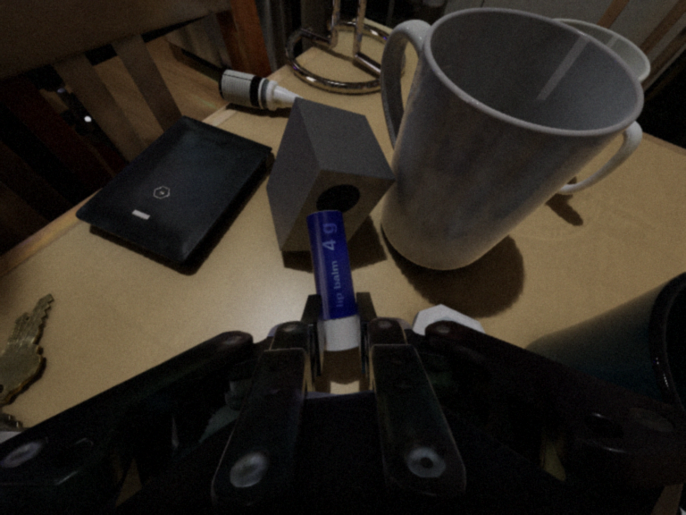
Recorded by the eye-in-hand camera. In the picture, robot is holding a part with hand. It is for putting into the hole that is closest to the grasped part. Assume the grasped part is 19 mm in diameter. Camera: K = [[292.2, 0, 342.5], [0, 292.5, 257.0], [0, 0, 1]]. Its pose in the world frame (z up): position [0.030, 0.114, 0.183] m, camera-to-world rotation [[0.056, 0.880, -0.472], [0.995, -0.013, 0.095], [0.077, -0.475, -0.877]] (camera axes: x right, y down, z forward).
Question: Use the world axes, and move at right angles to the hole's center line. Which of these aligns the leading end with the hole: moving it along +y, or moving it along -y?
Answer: +y

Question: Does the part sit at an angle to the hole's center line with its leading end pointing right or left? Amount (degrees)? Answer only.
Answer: 10° right

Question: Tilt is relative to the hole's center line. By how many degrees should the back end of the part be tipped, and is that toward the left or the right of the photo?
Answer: 10°, toward the right.

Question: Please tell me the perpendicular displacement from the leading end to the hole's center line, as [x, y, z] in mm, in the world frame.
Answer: [-2.4, 10.2, -2.2]

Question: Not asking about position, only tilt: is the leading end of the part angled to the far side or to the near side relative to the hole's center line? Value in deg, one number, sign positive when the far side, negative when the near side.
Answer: -20

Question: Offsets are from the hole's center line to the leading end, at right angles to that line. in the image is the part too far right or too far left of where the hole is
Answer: too far left

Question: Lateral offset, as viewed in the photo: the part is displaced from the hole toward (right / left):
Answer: Left

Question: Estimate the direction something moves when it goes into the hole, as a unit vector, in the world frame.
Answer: [-0.97, -0.23, 0.00]

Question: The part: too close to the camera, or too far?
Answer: Too close

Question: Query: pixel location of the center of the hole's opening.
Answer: (338,200)

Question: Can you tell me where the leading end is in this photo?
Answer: (324,215)

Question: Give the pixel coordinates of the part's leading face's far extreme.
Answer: (327,219)

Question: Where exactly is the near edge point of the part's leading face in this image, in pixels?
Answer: (320,210)

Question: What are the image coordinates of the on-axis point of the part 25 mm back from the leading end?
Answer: (331,262)

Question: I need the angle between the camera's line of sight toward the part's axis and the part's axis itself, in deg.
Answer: 75

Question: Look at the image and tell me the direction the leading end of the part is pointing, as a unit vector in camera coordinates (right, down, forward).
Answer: [-0.15, -0.98, 0.11]

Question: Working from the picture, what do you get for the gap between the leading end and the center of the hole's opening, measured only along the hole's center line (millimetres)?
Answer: 9

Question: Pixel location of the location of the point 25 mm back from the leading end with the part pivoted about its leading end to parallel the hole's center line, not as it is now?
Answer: (337,256)

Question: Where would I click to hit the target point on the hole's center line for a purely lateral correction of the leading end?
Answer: (343,214)

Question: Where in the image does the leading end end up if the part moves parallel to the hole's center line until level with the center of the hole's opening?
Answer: (319,201)
